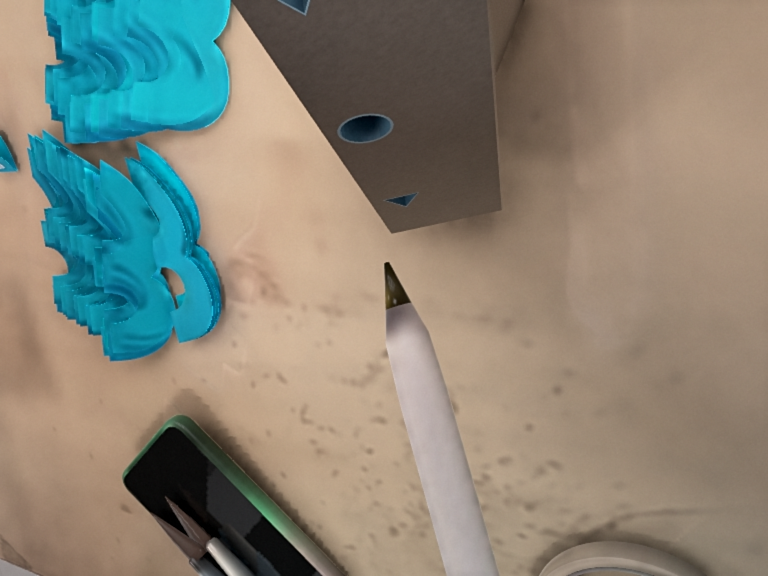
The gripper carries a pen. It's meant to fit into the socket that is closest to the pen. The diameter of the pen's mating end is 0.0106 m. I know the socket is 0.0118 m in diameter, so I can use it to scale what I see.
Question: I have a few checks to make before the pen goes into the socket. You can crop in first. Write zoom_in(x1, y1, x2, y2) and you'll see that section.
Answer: zoom_in(150, 90, 530, 470)
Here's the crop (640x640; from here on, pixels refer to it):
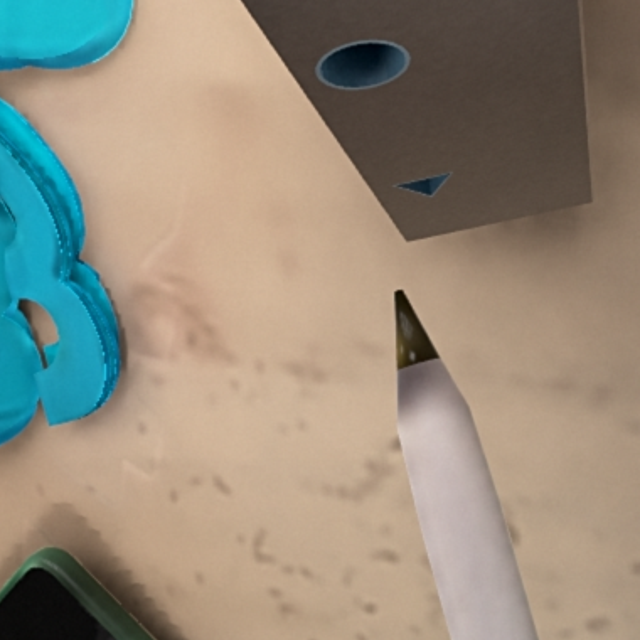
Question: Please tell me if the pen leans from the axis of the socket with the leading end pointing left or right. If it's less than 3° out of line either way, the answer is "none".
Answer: left
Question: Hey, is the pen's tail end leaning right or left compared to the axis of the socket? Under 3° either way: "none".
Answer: right
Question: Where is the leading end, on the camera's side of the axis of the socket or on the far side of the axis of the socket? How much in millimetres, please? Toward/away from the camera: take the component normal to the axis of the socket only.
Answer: 1.6 mm to the far side
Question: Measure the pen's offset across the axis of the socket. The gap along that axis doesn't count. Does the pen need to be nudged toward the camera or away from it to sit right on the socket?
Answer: Toward it
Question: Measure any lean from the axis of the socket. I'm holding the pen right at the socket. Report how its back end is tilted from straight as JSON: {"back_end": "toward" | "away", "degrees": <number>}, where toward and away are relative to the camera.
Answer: {"back_end": "away", "degrees": 8.8}
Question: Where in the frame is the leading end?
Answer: (398, 290)
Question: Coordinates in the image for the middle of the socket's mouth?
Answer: (363, 65)
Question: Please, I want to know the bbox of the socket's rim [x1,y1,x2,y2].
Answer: [320, 42, 405, 87]
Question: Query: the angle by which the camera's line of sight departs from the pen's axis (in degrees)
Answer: 82.9
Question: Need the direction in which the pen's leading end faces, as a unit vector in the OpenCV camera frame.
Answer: [-0.27, -0.96, 0.08]
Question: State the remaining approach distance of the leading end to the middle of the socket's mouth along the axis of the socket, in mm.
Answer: 31.2 mm
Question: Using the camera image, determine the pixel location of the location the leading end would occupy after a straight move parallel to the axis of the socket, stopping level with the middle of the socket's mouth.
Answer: (363, 71)
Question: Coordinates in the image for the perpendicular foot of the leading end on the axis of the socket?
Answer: (398, 286)
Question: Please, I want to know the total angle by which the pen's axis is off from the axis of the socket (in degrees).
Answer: 10.9
